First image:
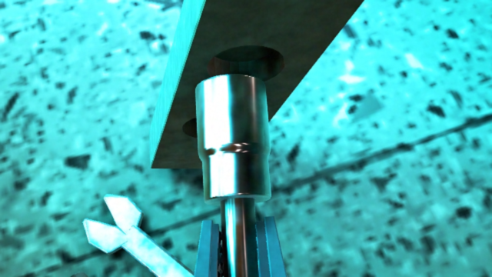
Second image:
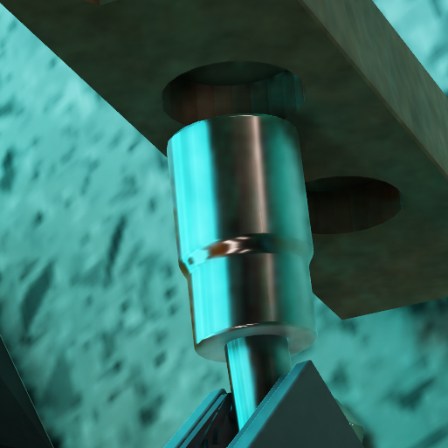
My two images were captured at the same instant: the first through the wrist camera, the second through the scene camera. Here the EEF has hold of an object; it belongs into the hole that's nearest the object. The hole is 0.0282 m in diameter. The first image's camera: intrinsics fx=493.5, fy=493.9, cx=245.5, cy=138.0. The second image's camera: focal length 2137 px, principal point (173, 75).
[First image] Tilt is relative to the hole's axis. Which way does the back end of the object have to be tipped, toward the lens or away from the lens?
Toward the lens
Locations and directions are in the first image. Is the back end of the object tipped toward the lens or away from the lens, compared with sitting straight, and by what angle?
Away from the lens, 6°
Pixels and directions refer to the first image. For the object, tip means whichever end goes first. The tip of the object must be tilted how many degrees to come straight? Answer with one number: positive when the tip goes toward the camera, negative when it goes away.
-6°
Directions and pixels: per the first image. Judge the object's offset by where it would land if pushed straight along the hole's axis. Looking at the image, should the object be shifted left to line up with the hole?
No
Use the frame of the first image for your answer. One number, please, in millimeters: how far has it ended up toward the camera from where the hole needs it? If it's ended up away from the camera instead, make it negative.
-6.6 mm
